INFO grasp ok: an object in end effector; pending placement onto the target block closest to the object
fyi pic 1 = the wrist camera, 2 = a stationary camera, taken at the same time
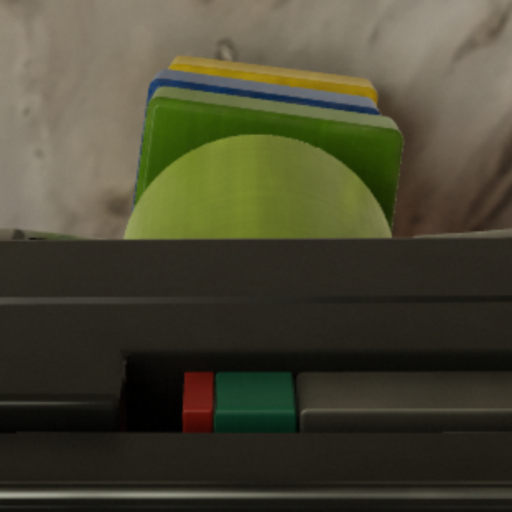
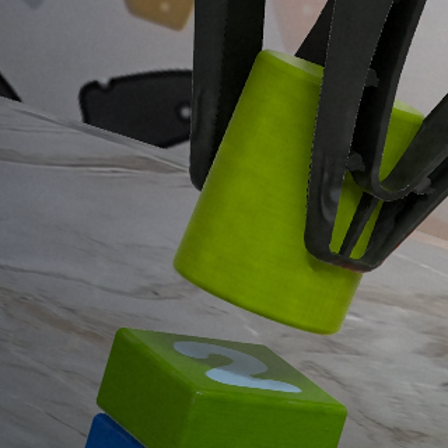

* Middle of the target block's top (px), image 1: x=259, y=241
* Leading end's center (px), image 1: x=257, y=262
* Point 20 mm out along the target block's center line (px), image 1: x=258, y=279
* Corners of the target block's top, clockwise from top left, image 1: x=146, y=96, x=403, y=128, x=372, y=387, x=116, y=353
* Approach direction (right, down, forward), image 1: [0.05, 0.00, 1.00]
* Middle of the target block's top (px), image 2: x=233, y=365
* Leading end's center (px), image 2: x=253, y=301
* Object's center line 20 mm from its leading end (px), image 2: x=302, y=184
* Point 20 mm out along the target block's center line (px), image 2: x=268, y=247
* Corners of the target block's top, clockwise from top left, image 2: x=113, y=324, x=266, y=343, x=353, y=407, x=197, y=390
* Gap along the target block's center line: 10.9 mm
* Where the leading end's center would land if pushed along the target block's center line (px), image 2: x=234, y=366
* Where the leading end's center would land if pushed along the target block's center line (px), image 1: x=257, y=243
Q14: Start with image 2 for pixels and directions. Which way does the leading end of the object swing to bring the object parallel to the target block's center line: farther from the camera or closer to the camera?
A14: Farther
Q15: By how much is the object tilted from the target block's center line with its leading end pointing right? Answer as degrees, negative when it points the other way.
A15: -6
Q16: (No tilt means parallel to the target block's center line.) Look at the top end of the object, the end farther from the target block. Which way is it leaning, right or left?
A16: Right
